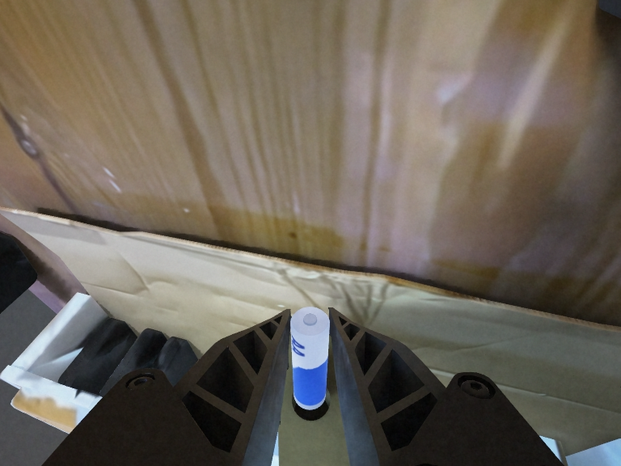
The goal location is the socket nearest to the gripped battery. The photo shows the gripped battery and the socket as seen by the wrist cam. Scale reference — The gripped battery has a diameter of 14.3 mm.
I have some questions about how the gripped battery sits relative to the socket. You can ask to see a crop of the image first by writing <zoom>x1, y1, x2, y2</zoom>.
<zoom>270, 290, 410, 430</zoom>
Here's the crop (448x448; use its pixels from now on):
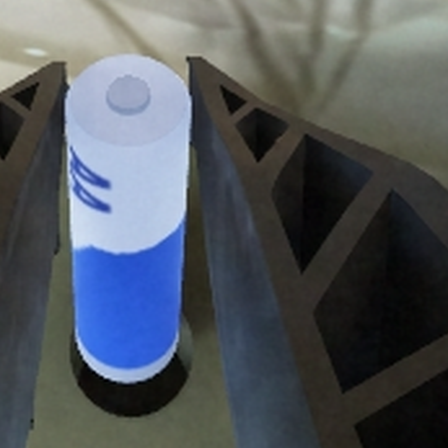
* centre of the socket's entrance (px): (131, 347)
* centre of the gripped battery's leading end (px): (127, 334)
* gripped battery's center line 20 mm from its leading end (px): (127, 249)
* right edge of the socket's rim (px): (193, 343)
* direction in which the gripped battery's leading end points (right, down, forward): [0.00, 0.84, 0.55]
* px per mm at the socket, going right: 6.9
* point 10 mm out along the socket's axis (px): (130, 323)
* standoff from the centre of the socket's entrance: 5.5 mm
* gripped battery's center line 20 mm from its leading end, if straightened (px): (124, 278)
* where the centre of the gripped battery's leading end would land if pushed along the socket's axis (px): (128, 347)
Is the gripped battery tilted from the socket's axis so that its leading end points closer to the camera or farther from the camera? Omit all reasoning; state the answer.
closer
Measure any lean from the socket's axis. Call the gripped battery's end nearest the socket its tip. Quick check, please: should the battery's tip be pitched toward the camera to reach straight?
No
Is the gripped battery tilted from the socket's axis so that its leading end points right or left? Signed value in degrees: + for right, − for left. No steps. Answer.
-1.7
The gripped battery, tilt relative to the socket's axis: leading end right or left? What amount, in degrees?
1.7° left
